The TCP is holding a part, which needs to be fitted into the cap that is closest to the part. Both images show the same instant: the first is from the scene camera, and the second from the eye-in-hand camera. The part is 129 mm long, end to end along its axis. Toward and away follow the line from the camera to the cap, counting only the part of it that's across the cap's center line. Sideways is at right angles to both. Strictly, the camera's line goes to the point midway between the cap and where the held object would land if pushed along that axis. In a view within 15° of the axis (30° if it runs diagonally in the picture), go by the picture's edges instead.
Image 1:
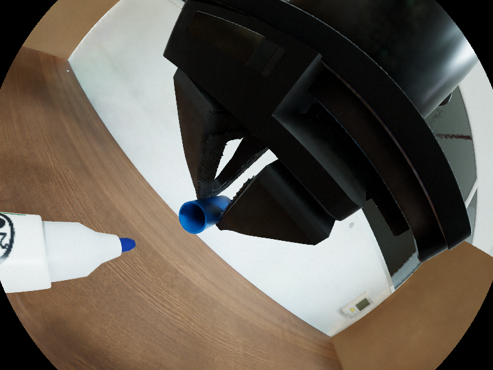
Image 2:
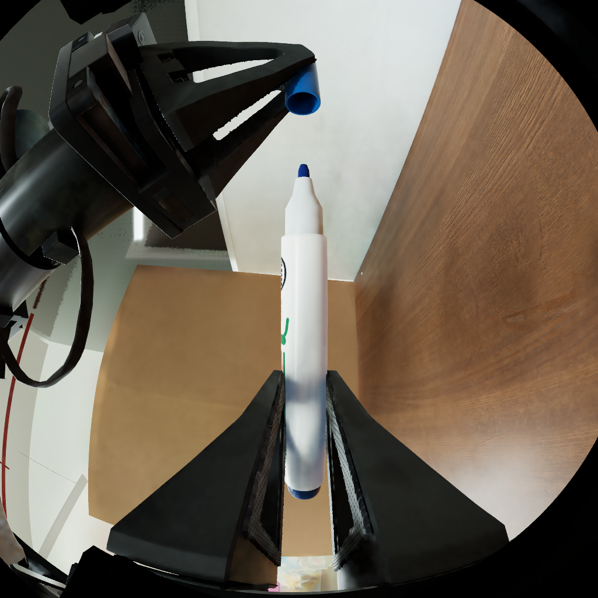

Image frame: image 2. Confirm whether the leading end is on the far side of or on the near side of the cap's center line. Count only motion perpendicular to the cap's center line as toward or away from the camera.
near side
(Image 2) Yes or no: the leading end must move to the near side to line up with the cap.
no
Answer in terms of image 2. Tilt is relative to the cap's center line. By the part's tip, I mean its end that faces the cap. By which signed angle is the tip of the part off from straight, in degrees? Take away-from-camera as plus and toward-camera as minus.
-11°
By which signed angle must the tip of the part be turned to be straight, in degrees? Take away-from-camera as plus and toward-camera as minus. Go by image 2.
+11°
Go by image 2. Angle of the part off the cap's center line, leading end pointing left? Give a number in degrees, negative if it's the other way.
-1
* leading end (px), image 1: (135, 243)
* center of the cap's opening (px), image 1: (192, 217)
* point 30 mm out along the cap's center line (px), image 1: (144, 234)
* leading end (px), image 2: (303, 163)
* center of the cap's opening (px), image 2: (302, 103)
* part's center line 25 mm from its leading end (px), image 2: (304, 230)
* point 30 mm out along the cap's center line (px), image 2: (304, 154)
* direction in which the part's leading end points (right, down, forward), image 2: [0.00, -1.00, -0.05]
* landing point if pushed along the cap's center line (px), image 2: (302, 100)
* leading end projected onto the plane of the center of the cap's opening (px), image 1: (194, 220)
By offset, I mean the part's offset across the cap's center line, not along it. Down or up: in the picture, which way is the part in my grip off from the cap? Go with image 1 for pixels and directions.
down
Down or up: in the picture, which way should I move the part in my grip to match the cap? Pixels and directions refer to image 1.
up
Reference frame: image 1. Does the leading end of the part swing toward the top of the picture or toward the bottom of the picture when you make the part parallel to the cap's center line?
up
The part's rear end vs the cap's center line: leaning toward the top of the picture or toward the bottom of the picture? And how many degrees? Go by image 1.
up, 10°
